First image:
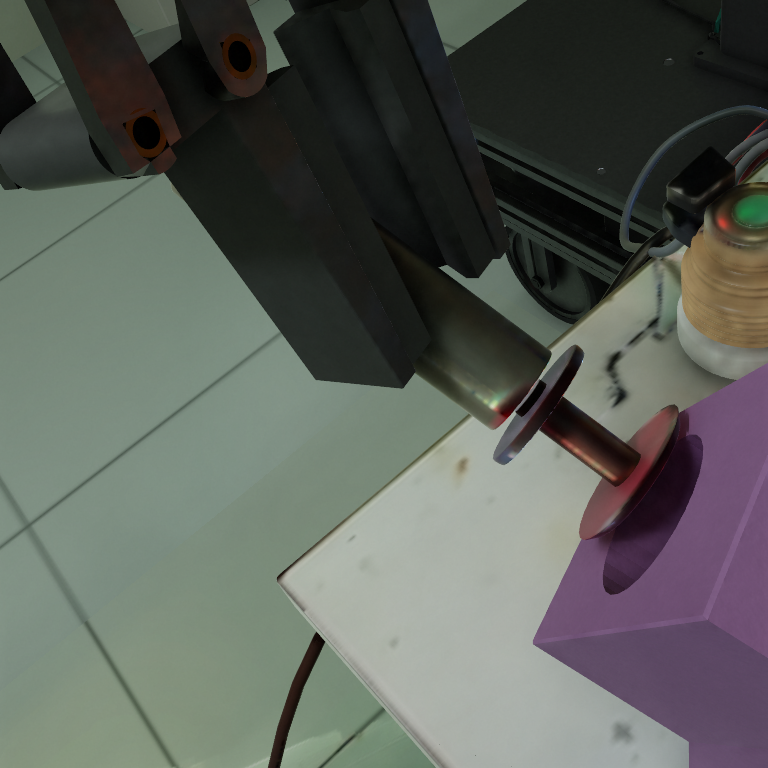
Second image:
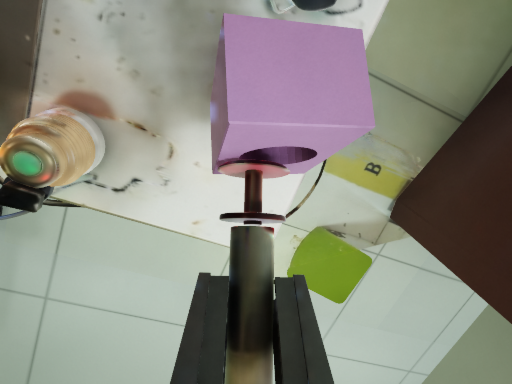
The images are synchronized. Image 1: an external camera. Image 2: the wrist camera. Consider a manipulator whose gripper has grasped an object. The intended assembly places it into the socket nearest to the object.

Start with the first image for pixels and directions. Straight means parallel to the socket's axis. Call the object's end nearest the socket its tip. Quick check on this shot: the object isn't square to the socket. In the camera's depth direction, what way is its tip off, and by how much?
Toward the camera, 1.6°

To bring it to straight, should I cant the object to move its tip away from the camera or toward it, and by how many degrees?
Tip away from the camera, 1.6°

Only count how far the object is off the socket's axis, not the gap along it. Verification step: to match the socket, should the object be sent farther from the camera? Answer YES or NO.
NO

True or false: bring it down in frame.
True

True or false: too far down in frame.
False

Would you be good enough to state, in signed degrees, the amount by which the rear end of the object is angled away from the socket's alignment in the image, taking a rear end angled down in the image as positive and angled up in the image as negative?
-4.6°
